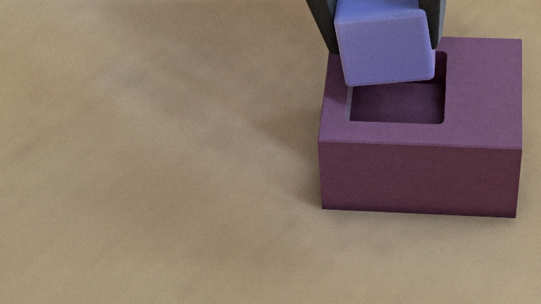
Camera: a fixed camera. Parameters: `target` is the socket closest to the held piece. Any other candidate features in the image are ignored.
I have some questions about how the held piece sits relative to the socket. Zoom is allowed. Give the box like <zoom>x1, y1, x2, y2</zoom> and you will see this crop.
<zoom>310, 0, 530, 220</zoom>
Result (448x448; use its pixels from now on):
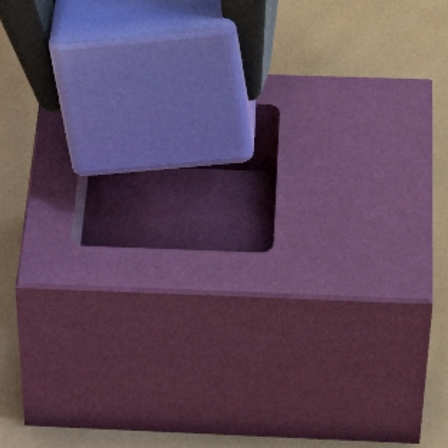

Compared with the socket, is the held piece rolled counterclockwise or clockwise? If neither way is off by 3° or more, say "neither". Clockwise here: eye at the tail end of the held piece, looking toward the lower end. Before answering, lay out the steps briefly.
Across its lower end, its midline runs from (80, 126) to (256, 110)
Matched to the socket, that would run from (80, 125) to (256, 112)
So it's rolled about 1° counterclockwise
Answer: neither

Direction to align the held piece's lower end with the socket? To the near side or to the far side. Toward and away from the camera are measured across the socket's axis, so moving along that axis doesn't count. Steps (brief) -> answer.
Lower end at (168, 118), socket at (177, 173)
Gap along the axis ≈ 8.1 mm
Pushed straight in, it lands at (168, 154)
Its miss has a component of 18.9 px to the far side
Scale that way ≈ 4.37 px/mm
Offset = 18.9 / 4.37 = 4.3 mm
Answer: Near side

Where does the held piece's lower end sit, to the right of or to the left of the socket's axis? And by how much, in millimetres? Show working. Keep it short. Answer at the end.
Lower end at (168, 118), socket at (177, 173)
Gap along the axis ≈ 8.1 mm
Pushed straight in, it lands at (168, 154)
Its miss has a component of 8.8 px left
Scale that way ≈ 6.21 px/mm
Offset = 8.8 / 6.21 = 1.4 mm
Answer: Left, 1.4 mm

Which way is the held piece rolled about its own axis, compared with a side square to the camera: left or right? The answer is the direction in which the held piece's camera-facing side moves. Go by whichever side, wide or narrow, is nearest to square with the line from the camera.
Left

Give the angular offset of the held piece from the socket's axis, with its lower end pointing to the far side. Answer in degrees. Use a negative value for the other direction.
-10

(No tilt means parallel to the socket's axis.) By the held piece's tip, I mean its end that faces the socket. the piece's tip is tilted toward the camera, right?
yes

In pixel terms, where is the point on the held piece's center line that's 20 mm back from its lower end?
(150, 13)

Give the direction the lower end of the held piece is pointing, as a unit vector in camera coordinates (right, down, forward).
[0.19, 0.78, 0.59]
